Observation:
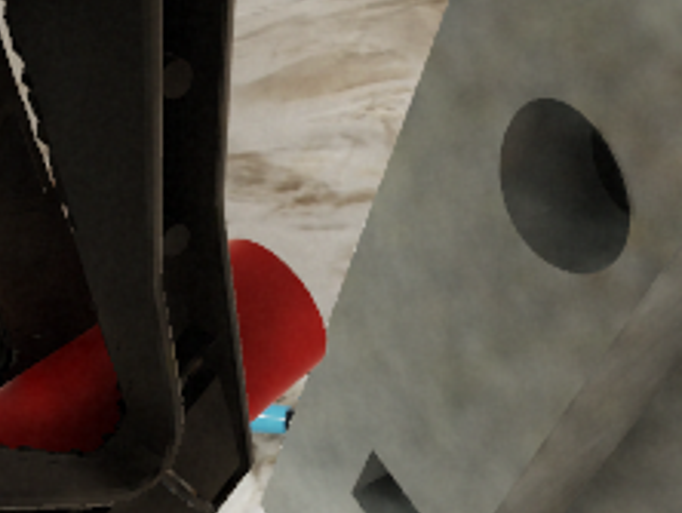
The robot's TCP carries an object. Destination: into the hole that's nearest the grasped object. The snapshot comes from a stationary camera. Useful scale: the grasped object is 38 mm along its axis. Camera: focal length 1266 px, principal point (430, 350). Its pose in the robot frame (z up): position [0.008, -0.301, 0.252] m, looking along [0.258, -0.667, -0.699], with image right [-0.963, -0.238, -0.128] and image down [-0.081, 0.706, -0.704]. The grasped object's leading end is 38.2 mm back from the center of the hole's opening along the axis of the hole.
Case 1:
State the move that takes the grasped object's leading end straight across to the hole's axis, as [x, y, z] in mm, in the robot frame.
[-2.8, 1.5, 1.7]
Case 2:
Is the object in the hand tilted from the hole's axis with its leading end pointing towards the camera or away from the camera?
away
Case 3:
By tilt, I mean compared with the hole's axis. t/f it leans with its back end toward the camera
true
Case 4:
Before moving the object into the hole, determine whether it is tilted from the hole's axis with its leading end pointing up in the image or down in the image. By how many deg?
up, 12.7°
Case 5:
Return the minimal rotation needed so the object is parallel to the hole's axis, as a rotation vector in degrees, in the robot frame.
[8, -3, -10]
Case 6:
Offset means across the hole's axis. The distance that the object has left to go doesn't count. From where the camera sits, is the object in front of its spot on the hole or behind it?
behind
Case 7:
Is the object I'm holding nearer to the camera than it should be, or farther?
It's farther than it should be.
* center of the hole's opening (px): (560, 189)
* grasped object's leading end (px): (271, 303)
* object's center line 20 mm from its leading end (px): (120, 417)
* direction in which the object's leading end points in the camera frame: [0.64, -0.55, 0.54]
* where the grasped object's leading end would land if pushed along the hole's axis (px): (540, 191)
